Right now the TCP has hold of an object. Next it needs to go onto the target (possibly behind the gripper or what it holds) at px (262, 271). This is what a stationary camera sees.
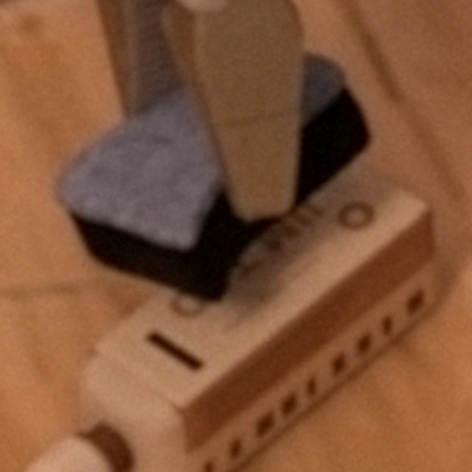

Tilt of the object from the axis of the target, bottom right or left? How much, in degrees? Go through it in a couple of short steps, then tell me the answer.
Bottom at [232, 199]
30 mm back along its center line: [206, 149]
If it were straight, that would be at [226, 147]
The difference has a component of 20.7 px left
At about 2.46 px/mm, that's 20.7 / 2.46 = 8.4 mm
Its top leans asin(8.4 / 30) = 16° that way, so its bottom points right
=> Right, 16°
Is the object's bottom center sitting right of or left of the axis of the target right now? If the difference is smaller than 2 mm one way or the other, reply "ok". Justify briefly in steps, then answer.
Bottom at [232, 199], target at [262, 271]
Gap along the axis ≈ 40.4 mm
Pushed straight on, it lands at [239, 267]
Its miss has a component of 22.9 px left
Scale that way ≈ 2.41 px/mm
Offset = 22.9 / 2.41 = 9.5 mm
=> Left
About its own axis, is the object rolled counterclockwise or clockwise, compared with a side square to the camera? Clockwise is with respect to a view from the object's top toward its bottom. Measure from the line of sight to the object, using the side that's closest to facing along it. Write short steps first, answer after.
Across its bottom, its midline runs from [146, 288] to [316, 111]
Square to the camera, that would run from [115, 259] to [348, 139]
So it's rolled about 28° counterclockwise
=> Counterclockwise
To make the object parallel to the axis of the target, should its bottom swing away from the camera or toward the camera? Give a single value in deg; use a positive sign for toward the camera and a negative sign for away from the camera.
-3
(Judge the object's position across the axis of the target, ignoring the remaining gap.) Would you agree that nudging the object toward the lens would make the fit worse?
No
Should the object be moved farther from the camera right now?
No
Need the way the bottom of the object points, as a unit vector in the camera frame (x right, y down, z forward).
[0.31, 0.67, 0.68]
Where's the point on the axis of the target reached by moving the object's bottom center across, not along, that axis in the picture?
[255, 203]
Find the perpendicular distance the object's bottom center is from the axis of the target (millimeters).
10.2 mm
